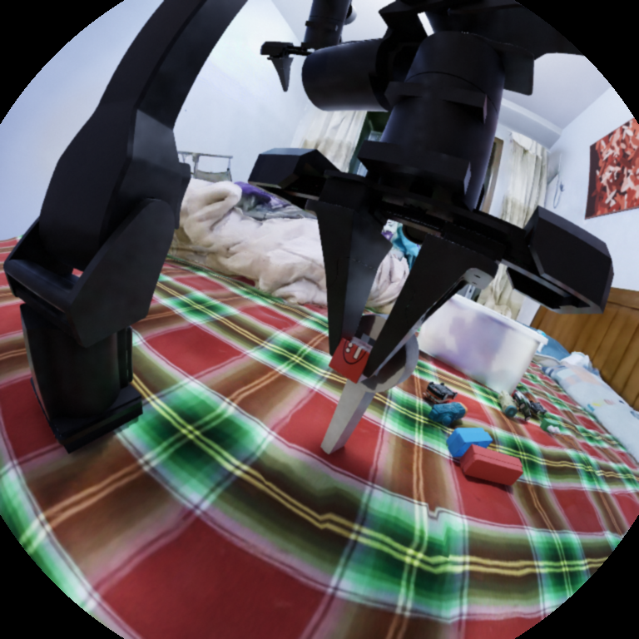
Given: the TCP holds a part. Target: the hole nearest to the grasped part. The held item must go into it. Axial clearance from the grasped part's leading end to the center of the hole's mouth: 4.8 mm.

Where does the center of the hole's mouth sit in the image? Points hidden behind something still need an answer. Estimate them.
(369, 354)
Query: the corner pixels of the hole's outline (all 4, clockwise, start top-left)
(363, 332), (389, 348), (376, 376), (352, 359)
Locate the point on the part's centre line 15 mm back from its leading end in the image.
(350, 360)
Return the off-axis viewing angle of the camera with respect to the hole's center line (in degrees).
32°
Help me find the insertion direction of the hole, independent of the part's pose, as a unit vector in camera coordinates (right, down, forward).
[0.67, -0.02, 0.75]
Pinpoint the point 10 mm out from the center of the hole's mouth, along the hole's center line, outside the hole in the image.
(360, 356)
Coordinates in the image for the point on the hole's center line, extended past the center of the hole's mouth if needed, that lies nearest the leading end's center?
(365, 355)
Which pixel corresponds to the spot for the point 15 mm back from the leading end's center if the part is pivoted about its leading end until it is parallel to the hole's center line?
(345, 361)
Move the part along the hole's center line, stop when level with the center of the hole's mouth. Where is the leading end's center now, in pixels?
(365, 356)
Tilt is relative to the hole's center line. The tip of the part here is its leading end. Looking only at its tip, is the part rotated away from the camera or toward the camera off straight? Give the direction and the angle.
Away from the camera, 12°
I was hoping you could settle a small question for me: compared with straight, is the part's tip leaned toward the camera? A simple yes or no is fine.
No
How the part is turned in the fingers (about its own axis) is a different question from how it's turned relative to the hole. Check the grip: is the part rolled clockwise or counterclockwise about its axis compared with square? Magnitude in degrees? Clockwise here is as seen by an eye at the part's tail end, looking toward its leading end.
Clockwise, 1°
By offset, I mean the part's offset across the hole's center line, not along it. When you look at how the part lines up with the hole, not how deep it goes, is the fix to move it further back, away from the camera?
No
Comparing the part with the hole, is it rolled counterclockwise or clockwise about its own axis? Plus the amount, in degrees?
Clockwise, 1°
